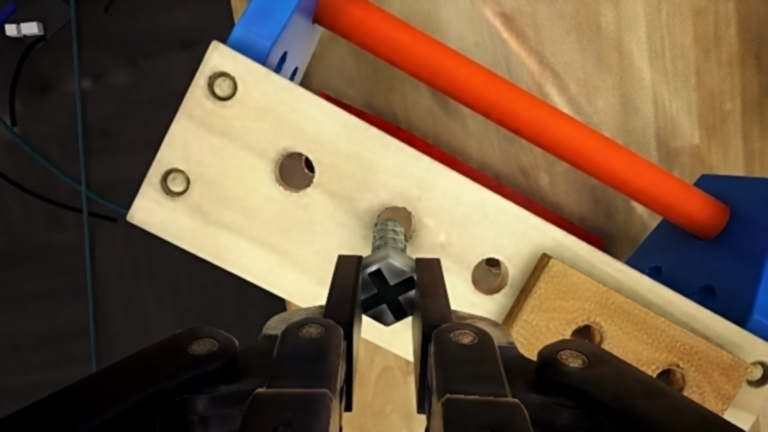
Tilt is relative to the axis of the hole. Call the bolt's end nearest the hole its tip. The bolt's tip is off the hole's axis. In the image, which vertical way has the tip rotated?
Up
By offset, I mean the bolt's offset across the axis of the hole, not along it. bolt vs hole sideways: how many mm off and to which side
2.4 mm, left
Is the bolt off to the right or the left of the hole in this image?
The left
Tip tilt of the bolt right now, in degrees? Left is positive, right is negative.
-4°
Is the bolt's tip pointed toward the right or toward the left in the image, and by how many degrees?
Toward the right, 4°
